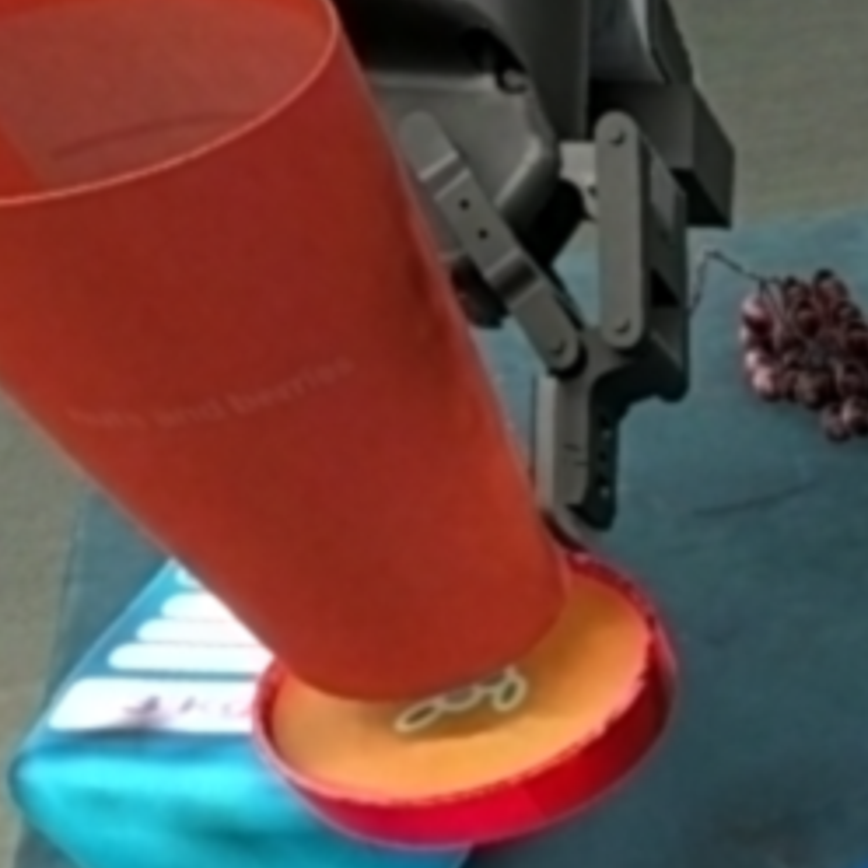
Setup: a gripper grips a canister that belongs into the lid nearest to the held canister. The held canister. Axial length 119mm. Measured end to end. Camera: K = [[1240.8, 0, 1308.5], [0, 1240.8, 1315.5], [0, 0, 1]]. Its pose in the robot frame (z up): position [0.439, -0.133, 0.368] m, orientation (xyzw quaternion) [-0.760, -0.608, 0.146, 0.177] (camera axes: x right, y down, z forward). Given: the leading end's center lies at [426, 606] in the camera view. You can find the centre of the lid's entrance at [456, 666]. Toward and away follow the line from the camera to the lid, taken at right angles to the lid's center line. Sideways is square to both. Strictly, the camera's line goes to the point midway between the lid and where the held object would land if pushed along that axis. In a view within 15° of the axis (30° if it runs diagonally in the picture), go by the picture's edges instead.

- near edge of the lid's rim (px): [526, 769]
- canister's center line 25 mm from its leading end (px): [367, 521]
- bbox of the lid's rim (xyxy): [259, 551, 643, 797]
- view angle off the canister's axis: 60°
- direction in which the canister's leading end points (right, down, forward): [-0.01, 0.42, 0.91]
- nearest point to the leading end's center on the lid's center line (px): [433, 632]
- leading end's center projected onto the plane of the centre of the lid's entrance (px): [449, 640]
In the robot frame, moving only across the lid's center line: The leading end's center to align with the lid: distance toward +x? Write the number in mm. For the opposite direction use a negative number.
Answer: 13
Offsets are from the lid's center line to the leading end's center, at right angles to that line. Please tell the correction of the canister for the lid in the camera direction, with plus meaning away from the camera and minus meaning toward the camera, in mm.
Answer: -13 mm
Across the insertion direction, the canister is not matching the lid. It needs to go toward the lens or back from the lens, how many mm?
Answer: Toward the lens, 13 mm.
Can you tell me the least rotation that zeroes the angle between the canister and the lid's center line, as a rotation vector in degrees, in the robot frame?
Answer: [0, -2, 0]
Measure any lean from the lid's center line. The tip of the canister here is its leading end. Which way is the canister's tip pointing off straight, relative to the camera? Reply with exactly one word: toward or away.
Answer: away
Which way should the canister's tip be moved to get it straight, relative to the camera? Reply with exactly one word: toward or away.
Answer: toward
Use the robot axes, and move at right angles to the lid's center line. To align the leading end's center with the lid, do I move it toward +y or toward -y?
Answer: +y
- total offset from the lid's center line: 13 mm
